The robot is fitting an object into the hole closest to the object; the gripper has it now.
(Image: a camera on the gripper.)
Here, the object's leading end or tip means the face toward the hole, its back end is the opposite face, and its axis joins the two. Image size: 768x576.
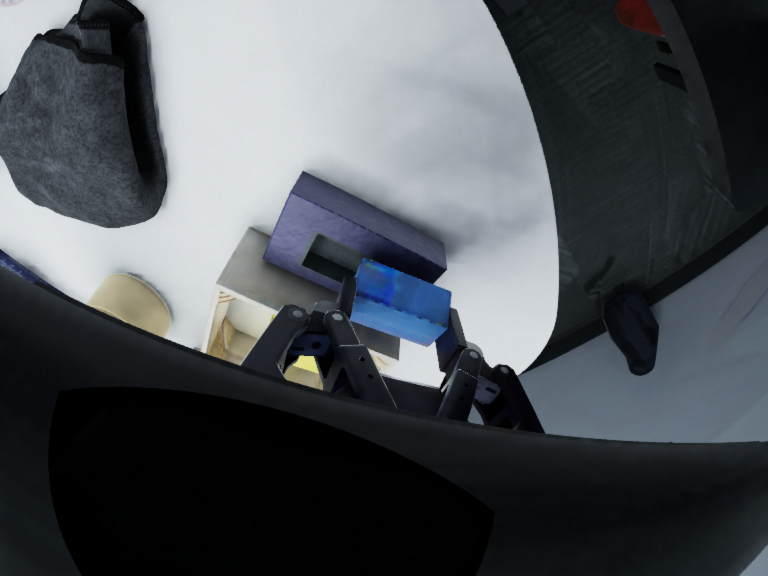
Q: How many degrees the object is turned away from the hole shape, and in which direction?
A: 9° counterclockwise
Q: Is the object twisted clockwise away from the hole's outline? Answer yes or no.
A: No
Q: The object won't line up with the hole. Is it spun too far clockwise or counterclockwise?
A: It's spun 9° too far counterclockwise.
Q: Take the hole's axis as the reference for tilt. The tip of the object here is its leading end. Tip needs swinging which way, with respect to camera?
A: Away from the camera.
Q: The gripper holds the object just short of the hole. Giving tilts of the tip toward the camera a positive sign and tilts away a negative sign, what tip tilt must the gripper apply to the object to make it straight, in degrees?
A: -9°
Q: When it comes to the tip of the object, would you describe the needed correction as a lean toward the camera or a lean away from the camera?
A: Away
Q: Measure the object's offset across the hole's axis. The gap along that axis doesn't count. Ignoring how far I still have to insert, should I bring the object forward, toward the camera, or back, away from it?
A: I should bring it forward.
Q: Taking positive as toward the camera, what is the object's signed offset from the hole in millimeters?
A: -3.0 mm
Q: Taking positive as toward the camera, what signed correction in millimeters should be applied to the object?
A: +3.0 mm
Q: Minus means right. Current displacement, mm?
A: -33.1 mm
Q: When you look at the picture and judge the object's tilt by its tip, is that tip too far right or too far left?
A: The tip is too far right.
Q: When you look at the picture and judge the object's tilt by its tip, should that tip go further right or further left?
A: The tip should go further left.
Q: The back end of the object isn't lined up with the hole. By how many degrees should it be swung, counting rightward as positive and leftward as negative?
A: +7°
